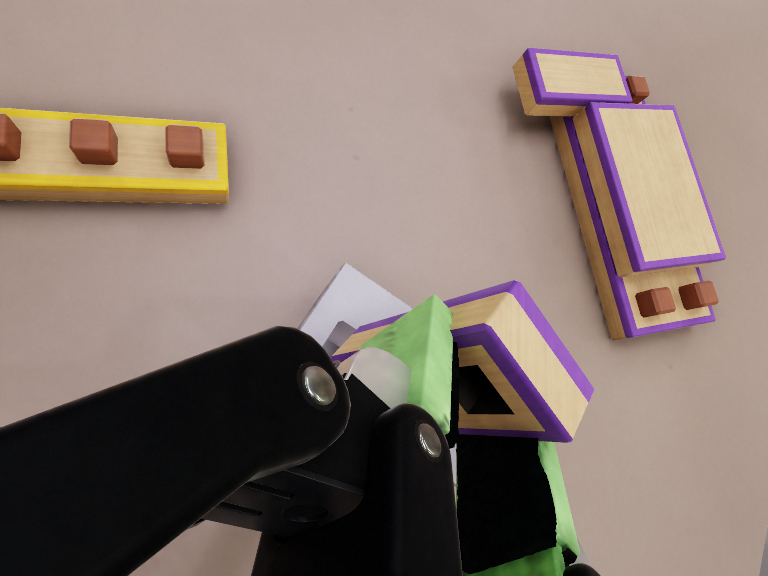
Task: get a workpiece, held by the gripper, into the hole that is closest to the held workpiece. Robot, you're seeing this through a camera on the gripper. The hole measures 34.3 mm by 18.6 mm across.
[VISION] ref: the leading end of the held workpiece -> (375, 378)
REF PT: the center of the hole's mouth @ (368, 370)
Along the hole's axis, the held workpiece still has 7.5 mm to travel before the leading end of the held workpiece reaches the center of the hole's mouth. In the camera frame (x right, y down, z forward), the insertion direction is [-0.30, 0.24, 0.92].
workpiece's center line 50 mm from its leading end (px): (495, 365)
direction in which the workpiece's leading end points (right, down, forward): [-0.56, 0.22, 0.80]
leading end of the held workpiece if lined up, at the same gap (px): (374, 368)
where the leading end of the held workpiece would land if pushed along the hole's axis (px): (368, 380)

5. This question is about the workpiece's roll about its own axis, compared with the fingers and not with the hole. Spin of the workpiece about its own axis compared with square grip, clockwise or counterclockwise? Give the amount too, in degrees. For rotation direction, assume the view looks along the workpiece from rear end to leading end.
clockwise, 8 degrees

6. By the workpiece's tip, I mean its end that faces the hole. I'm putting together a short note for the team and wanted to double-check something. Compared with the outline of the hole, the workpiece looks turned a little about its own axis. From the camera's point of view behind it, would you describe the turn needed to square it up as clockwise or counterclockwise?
Counterclockwise

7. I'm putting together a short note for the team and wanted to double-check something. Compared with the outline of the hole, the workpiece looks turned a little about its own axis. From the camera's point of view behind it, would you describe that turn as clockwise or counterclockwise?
Clockwise

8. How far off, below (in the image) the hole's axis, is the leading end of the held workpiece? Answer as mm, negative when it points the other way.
3.1

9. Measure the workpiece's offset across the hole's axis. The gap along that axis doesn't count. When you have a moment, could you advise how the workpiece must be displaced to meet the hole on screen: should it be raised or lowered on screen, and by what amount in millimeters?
Raised, 3.1 mm

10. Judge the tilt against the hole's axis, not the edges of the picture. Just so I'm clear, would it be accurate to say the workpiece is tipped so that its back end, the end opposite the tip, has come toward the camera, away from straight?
No

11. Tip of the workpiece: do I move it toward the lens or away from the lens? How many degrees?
Away from the lens, 16°
